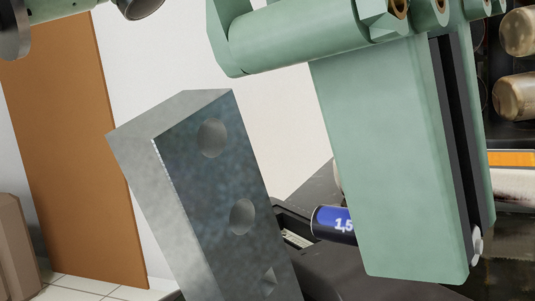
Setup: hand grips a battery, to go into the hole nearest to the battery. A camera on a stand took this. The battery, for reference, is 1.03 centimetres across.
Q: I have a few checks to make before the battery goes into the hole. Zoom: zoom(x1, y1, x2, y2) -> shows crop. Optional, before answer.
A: zoom(210, 101, 410, 301)
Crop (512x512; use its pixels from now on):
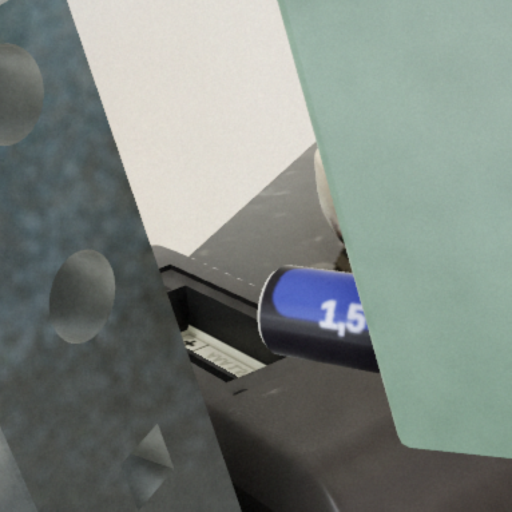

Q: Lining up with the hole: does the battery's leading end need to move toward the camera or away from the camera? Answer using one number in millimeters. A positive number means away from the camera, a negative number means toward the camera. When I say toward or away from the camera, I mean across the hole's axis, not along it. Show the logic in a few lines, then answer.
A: Leading end at [276, 308], hole at [83, 296]
Gap along the axis ≈ 28.8 mm
Pushed straight in, it lands at [96, 271]
Its miss has a component of 7.5 px away from the camera
Scale that way ≈ 5.15 px/mm
Offset = 7.5 / 5.15 = 1.5 mm
Final answer: -1.5

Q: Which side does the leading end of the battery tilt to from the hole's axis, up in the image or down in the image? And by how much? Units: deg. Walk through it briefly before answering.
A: Leading end at [276, 308]
10 mm back along its center line: [355, 320]
If it were straight, that would be at [352, 324]
The difference has a component of 3.8 px up in the image
At about 9.18 px/mm, that's 3.8 / 9.18 = 0.4 mm
Its tail end leans asin(0.4 / 10) = 2° that way, so its leading end points down in the image
Final answer: Down, 2°

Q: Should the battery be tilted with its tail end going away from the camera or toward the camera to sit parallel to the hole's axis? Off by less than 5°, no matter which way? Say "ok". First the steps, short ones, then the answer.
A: If it were straight, the battery would be seen about 57° from end-on
It's seen about 60° from end-on
Its tail end leans 60 - 57 = 3° away from the camera, so its leading end points toward the camera
Final answer: ok
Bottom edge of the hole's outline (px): [72, 343]
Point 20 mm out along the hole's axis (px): [203, 323]
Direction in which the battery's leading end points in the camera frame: [-0.79, -0.04, 0.61]
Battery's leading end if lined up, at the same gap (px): [263, 337]
